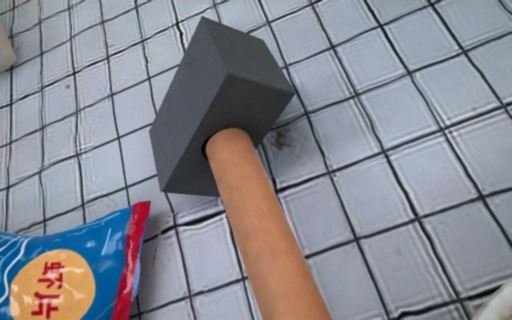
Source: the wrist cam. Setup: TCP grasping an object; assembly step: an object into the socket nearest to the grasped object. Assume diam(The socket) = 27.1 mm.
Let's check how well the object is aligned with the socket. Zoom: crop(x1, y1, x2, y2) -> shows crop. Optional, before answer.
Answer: crop(130, 60, 350, 280)
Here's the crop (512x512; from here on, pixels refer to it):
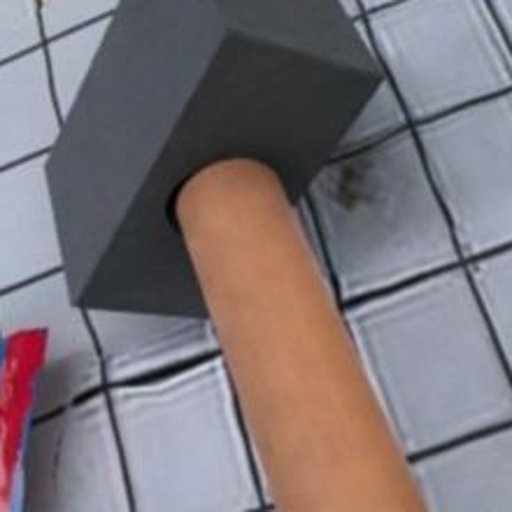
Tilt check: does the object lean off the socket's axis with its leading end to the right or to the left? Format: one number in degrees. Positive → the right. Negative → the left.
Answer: -1
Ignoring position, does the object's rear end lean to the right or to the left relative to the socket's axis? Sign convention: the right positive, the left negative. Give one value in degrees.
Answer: +1
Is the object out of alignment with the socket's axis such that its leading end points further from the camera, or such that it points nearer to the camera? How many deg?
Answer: 0 deg
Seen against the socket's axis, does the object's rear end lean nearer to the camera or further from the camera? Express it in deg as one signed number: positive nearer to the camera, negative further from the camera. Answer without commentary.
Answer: 0
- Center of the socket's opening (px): [219, 202]
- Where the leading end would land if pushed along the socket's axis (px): [226, 193]
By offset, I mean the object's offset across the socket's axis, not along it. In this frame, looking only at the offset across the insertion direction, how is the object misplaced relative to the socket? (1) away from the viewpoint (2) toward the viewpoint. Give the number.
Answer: 2
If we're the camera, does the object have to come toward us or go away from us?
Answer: away from us
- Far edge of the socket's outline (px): [231, 234]
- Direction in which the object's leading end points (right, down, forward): [-0.32, -0.72, 0.61]
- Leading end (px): [227, 197]
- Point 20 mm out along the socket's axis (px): [240, 262]
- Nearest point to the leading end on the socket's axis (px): [220, 206]
